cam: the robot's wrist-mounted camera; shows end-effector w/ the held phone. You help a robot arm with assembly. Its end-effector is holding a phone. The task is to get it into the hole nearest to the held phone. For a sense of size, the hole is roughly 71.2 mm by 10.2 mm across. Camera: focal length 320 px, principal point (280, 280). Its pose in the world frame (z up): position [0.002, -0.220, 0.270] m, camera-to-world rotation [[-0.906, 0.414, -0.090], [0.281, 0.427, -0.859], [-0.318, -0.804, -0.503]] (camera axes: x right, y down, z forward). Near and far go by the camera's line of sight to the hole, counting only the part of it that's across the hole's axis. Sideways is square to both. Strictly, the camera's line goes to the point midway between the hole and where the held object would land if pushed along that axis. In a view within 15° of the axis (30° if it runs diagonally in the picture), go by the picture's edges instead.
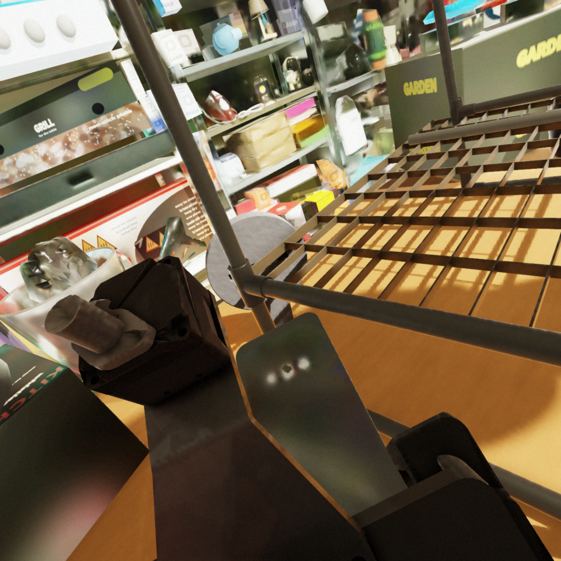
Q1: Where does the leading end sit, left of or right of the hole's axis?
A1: left
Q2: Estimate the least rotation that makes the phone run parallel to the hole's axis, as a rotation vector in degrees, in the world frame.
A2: [9, 0, 5]
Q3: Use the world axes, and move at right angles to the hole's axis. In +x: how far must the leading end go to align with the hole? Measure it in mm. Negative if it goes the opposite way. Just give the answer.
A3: -14.8
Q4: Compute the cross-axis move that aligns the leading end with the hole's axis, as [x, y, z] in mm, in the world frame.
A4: [-14.8, 0.0, -1.5]
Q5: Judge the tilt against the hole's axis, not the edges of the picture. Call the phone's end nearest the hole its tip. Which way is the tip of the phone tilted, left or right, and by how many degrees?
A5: Right, 5 degrees
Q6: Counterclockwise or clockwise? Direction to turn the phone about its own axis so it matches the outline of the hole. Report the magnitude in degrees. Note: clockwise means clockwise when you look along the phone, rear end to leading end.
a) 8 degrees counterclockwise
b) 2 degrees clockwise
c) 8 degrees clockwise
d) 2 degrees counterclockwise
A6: c
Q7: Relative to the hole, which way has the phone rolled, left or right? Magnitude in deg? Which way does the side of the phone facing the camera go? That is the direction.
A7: left, 8 degrees
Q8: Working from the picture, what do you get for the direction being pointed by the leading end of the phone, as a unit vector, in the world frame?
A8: [-0.08, -0.99, 0.15]
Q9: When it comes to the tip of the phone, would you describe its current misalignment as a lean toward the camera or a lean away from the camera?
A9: Toward
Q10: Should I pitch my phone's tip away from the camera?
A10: Yes.
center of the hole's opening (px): (259, 265)
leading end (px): (275, 331)
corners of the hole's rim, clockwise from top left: (227, 275), (286, 248), (289, 256), (231, 282)
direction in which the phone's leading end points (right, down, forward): [-0.25, -0.57, 0.78]
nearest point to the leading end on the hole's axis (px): (293, 324)
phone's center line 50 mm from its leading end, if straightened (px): (296, 375)
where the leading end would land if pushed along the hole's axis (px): (246, 270)
